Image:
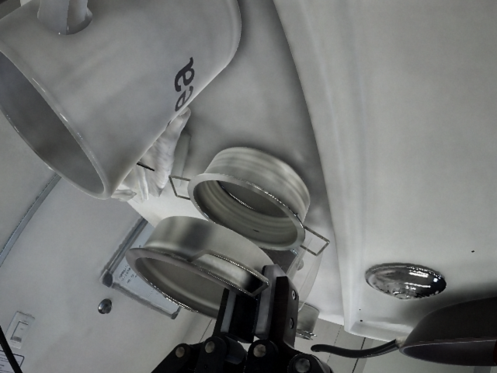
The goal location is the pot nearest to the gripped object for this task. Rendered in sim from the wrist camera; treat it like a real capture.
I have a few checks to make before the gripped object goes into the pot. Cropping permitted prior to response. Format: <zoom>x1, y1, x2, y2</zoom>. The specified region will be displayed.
<zoom>100, 100, 370, 370</zoom>
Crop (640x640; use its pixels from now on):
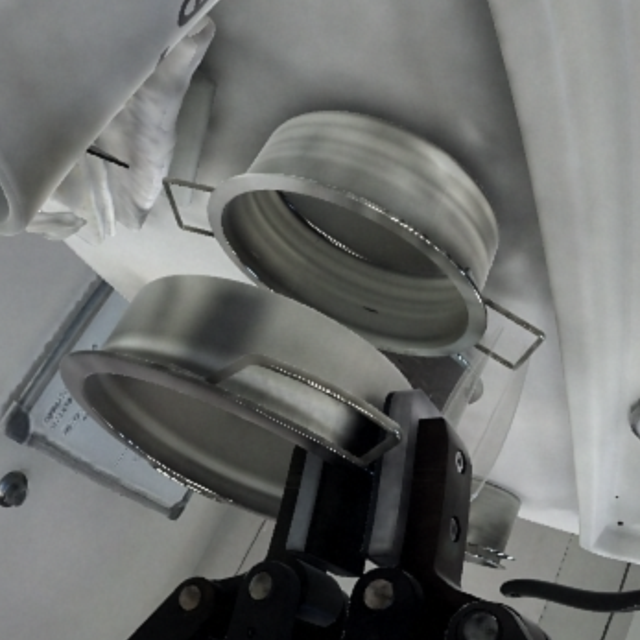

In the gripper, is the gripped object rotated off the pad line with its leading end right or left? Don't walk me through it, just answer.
Right

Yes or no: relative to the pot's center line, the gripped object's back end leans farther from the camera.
No

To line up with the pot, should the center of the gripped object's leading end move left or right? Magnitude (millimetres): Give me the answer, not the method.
5.0 mm right

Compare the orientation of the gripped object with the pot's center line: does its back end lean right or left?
Right

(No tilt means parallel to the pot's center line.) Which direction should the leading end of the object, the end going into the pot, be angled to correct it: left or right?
right

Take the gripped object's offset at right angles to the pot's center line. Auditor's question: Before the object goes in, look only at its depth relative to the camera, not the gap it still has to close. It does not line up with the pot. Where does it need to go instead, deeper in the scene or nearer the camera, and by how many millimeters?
Deeper in the scene, 14.9 mm

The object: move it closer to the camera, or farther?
Farther
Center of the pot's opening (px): [339, 280]
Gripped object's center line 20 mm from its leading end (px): [243, 433]
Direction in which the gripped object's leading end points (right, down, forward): [0.32, -0.69, 0.65]
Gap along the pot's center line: 40.0 mm
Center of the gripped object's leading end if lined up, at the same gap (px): [283, 389]
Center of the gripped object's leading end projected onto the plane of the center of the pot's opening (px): [334, 255]
